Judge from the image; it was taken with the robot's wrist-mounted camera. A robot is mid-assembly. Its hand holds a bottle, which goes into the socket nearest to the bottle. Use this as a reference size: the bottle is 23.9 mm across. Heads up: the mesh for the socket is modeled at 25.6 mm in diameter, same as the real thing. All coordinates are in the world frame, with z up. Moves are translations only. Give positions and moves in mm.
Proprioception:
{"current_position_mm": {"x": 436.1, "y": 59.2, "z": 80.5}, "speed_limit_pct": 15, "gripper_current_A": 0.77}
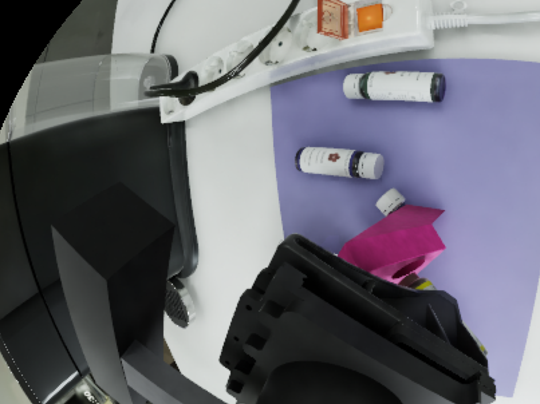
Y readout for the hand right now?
59.2

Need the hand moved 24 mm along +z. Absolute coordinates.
{"x": 436.1, "y": 59.2, "z": 104.5}
